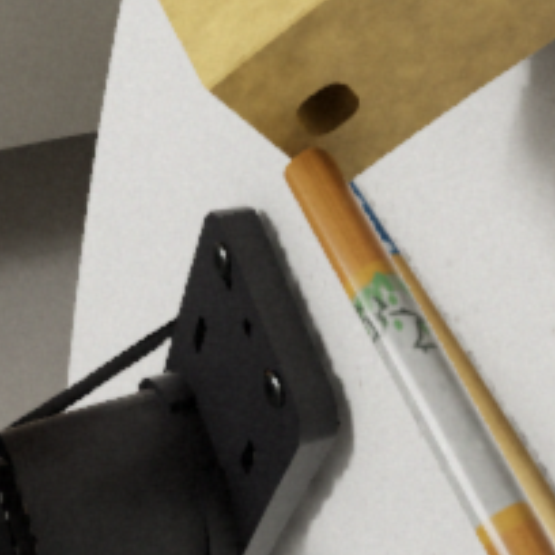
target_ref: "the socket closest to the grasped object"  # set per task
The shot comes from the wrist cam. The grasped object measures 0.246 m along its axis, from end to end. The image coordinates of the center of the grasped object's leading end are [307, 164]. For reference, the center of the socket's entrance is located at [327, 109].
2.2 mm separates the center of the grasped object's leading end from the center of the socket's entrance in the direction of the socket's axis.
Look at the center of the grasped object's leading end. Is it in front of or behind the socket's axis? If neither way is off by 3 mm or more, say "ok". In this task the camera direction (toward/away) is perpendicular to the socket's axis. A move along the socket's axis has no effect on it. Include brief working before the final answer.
Leading end at [307, 164], socket at [327, 109]
Gap along the axis ≈ 2.2 mm
Pushed straight in, it lands at [301, 154]
Its miss has a component of 25.1 px away from the viewer
Scale that way ≈ 4.97 px/mm
Offset = 25.1 / 4.97 = 5.1 mm
Answer: Behind
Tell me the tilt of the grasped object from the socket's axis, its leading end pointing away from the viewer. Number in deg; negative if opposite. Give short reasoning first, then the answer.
If it were straight, the grasped object would be seen about 50° from end-on
It's seen about 50° from end-on
Its rear end leans 50 - 50 = 0°
Answer: 0
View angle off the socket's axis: 48°
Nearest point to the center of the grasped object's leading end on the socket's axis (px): [334, 120]
